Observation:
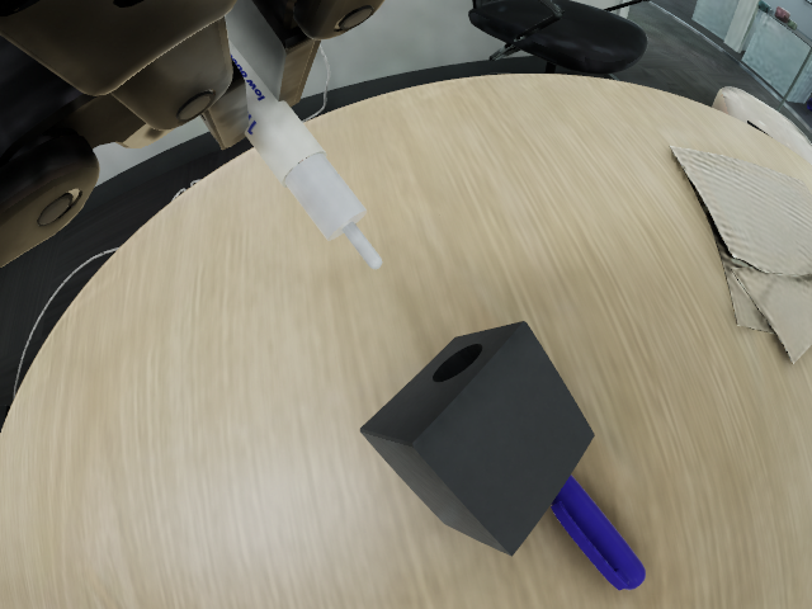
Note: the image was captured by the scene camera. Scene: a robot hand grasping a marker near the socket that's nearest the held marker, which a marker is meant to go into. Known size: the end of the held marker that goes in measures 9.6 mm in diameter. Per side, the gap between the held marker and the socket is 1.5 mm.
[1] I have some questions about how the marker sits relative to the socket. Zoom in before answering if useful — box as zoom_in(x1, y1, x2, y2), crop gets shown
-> zoom_in(200, 70, 530, 400)
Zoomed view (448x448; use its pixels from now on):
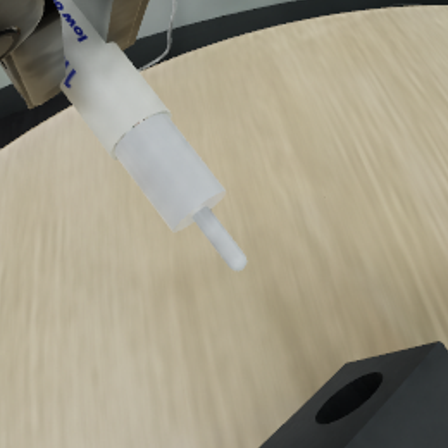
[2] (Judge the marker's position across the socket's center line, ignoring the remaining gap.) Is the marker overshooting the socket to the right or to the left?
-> left
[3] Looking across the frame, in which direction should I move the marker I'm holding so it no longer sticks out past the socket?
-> To the right.
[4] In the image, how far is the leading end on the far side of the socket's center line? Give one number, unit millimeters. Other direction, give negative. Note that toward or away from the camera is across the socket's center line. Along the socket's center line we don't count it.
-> -2.8
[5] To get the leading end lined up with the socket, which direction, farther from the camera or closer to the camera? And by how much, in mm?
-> farther, 2.8 mm
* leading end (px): (243, 269)
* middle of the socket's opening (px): (348, 397)
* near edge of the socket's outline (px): (357, 408)
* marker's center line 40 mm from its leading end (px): (89, 66)
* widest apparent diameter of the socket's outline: 81 px
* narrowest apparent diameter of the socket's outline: 25 px
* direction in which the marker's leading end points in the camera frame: [0.60, 0.79, 0.10]
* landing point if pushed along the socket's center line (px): (344, 407)
